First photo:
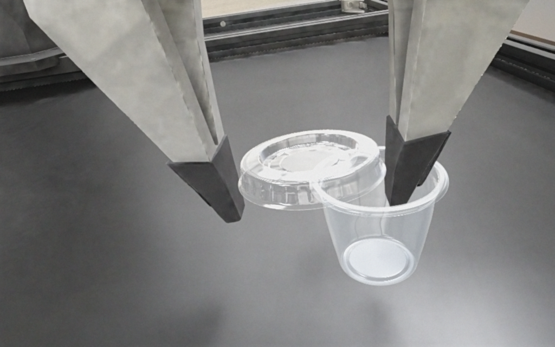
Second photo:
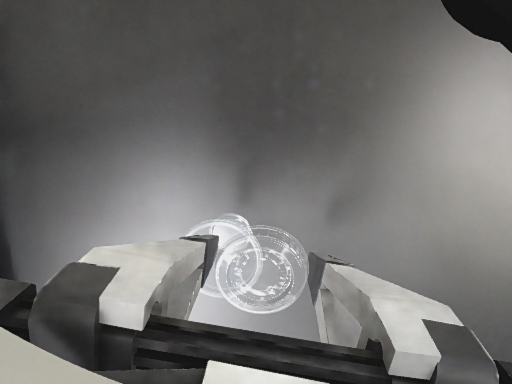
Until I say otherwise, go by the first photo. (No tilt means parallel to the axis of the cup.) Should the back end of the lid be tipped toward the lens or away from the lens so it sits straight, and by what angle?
Toward the lens, 4°
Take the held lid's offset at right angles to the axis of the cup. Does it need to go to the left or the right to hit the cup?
right
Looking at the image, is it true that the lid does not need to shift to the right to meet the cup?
No
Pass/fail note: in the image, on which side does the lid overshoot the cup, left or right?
Left
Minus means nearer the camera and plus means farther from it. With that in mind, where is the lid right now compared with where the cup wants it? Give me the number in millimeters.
-2.4 mm
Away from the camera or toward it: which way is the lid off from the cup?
toward
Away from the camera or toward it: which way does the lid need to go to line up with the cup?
away
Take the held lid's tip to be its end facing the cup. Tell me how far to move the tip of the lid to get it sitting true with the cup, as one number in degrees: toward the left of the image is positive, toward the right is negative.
2°
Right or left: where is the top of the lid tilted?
left
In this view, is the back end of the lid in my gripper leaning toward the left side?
Yes
